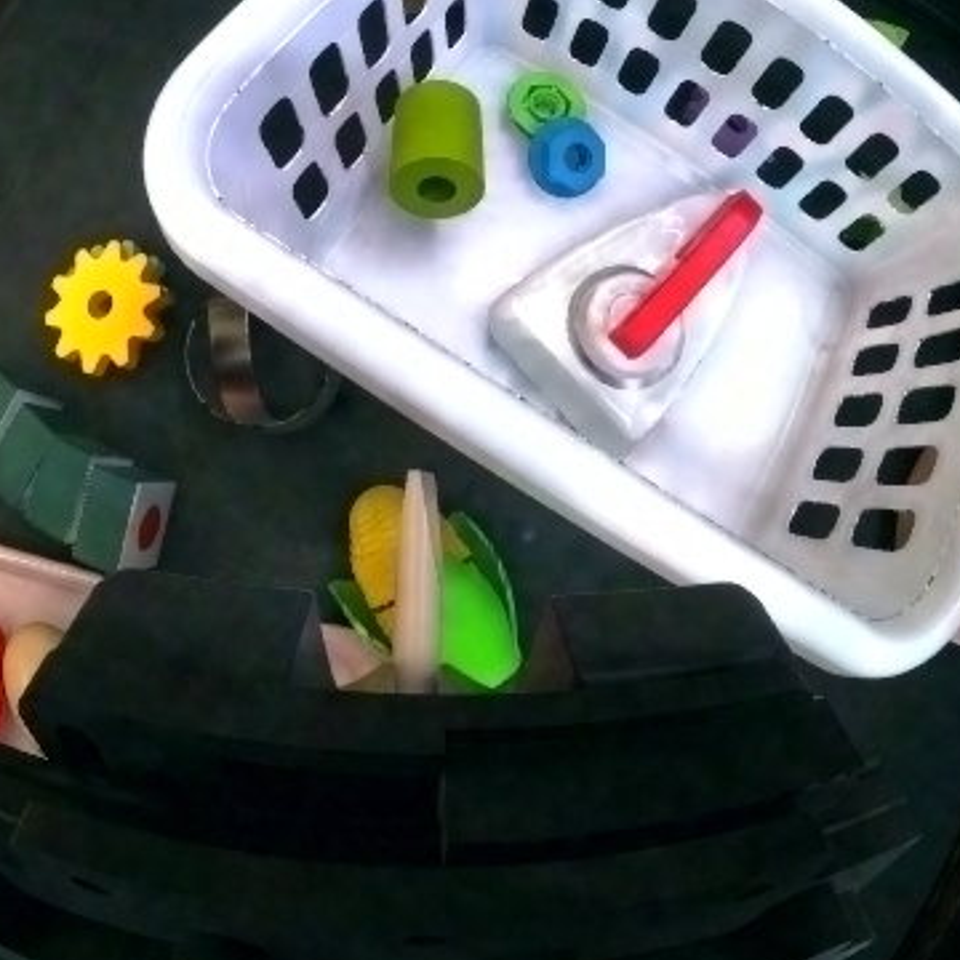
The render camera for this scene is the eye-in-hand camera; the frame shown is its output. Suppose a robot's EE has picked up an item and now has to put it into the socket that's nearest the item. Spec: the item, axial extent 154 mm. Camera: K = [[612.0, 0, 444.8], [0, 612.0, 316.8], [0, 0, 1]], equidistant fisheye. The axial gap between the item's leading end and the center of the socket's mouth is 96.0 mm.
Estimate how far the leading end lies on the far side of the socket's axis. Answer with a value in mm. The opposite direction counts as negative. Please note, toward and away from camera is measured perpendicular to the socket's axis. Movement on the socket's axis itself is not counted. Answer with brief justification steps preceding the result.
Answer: Leading end at [421, 471], socket at [436, 189]
Gap along the axis ≈ 96.0 mm
Pushed straight in, it lands at [427, 184]
Its miss has a component of 4.8 px towards the camera
Scale that way ≈ 1.95 px/mm
Offset = 4.8 / 1.95 = 2.5 mm
Answer: -2.5
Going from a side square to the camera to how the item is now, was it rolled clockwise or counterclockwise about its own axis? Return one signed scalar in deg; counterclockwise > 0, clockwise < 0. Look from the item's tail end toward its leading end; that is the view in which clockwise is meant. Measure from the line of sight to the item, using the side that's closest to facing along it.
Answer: 18
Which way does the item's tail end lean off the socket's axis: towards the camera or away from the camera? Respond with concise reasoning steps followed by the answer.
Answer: If it were straight, the item would be seen about 75° from end-on
It's seen about 86° from end-on
Its tail end leans 86 - 75 = 11° away from the camera, so its leading end points towards the camera
Answer: away
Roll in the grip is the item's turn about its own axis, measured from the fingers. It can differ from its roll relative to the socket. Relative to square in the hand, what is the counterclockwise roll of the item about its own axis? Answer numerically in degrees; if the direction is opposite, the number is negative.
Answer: 18
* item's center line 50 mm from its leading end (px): [416, 660]
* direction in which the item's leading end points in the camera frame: [0.02, -0.95, 0.31]
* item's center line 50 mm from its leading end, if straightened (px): [420, 666]
